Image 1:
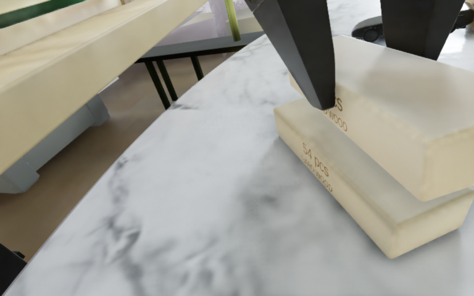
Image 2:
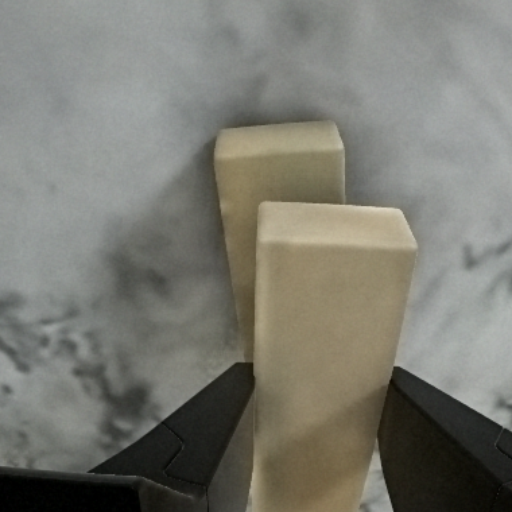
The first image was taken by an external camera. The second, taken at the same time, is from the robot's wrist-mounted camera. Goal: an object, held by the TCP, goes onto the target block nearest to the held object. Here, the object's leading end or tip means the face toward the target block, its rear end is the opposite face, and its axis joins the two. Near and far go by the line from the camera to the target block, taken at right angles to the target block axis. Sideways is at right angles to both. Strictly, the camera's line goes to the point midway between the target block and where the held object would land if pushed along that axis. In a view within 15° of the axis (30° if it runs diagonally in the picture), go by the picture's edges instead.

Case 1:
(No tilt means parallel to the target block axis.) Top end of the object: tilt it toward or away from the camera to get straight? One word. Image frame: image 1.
toward

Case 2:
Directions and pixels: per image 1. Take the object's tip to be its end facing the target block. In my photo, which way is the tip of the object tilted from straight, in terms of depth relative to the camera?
Toward the camera

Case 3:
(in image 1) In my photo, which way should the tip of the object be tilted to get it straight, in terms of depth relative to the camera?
Away from the camera

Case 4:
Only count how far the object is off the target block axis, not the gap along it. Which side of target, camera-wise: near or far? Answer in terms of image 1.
Near.

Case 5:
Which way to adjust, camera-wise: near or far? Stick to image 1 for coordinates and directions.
Far.

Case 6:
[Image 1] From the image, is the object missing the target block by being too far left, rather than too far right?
No

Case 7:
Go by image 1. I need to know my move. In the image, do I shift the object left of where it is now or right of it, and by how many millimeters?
Left of it, 6.9 mm

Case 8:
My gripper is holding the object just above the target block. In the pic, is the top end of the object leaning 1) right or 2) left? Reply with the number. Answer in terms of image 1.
2

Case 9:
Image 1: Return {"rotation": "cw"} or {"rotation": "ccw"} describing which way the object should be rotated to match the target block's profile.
{"rotation": "ccw"}
